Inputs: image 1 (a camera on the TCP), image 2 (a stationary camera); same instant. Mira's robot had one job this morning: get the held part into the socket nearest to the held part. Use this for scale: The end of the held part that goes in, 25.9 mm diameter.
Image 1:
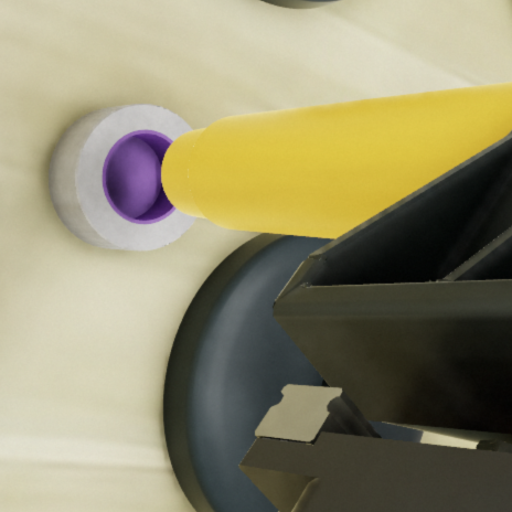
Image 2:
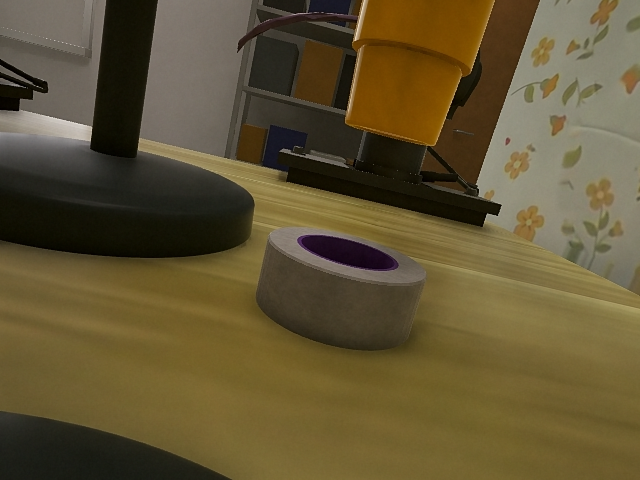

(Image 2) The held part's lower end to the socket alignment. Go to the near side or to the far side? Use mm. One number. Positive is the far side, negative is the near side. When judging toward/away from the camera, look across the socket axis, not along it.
-1
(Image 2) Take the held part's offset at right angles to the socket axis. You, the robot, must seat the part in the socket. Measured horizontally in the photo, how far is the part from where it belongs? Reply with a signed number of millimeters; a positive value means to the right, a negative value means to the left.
+3 mm
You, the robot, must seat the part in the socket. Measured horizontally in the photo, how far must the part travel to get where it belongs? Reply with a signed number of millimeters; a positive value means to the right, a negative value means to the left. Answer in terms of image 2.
-3 mm
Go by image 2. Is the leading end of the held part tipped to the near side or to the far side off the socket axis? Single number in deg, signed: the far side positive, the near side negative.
-1
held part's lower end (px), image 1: (198, 173)
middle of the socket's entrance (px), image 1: (146, 176)
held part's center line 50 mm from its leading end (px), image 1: (311, 171)
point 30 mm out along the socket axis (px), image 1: (201, 175)
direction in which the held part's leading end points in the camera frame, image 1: [-0.71, 0.05, 0.70]
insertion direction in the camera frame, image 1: [-0.72, 0.06, 0.69]
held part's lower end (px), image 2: (389, 135)
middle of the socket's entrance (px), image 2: (347, 251)
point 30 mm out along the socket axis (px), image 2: (375, 143)
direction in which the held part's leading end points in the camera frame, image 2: [-0.24, 0.94, 0.22]
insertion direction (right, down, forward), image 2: [-0.23, 0.94, 0.23]
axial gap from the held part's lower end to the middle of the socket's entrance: 33 mm
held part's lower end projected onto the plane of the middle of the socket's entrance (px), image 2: (357, 253)
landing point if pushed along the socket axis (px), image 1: (138, 175)
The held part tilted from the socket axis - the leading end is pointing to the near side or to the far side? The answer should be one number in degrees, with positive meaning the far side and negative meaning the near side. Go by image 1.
1
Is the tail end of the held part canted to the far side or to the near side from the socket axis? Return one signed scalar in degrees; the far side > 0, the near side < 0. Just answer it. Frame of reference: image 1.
-1
